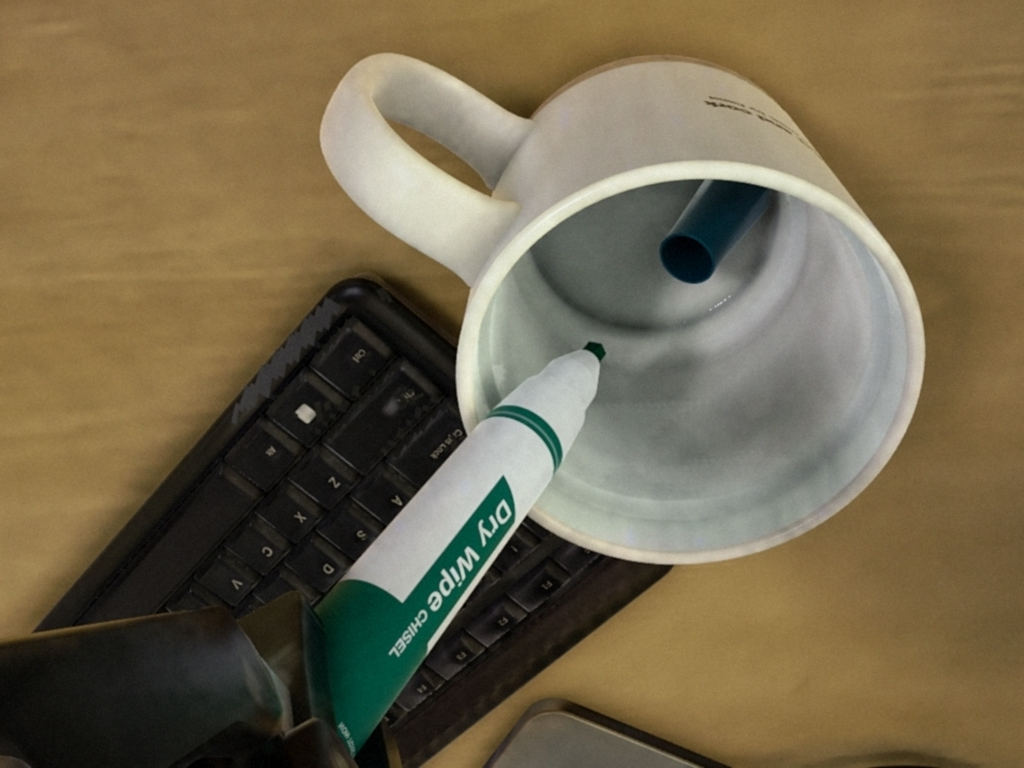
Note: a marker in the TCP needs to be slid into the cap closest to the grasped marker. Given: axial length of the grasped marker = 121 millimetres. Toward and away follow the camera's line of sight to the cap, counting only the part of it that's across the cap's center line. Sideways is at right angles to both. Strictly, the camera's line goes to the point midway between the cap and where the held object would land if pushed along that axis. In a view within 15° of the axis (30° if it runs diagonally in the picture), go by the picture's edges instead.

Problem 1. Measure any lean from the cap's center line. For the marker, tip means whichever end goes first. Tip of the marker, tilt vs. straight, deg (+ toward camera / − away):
-8°
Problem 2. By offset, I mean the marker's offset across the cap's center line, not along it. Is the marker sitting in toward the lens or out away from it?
out
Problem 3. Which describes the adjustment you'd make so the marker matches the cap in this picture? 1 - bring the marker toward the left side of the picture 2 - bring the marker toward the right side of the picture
2
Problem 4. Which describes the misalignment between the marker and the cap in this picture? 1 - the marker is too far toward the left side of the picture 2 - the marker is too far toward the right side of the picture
1
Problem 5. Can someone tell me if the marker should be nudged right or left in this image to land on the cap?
It should be nudged right.
